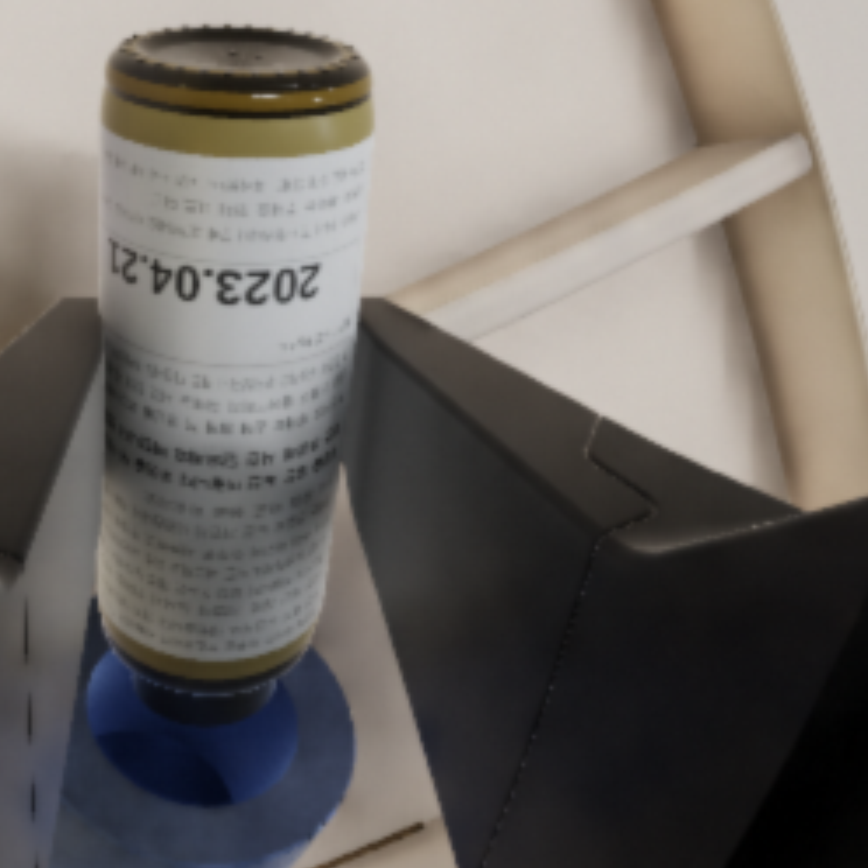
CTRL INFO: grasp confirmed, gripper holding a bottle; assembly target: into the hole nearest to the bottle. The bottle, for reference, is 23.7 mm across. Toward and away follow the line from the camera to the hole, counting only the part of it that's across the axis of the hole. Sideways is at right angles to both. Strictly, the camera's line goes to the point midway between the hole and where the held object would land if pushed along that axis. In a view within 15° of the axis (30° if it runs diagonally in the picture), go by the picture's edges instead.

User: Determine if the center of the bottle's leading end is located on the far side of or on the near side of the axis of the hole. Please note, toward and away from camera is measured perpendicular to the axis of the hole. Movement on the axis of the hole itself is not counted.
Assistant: Far side
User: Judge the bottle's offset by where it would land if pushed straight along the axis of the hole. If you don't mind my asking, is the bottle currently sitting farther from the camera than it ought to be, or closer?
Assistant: farther
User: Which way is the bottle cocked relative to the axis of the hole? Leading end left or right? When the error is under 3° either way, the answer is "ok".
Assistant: Right
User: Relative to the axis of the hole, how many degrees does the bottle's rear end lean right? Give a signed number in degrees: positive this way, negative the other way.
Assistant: -16
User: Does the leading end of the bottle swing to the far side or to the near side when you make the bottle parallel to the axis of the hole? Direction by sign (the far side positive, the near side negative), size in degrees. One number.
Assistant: 6
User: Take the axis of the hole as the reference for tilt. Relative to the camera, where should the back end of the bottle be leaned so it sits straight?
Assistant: Toward the camera
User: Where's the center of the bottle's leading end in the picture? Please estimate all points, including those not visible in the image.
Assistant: [203, 676]
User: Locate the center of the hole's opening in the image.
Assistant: [194, 713]
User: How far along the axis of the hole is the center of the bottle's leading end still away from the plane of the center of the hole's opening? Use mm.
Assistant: 4 mm
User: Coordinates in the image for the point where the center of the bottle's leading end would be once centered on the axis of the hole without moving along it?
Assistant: [203, 695]
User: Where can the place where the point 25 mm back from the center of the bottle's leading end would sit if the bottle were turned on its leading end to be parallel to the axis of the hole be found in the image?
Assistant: [273, 532]
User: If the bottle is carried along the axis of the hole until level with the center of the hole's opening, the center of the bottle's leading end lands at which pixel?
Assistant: [194, 693]
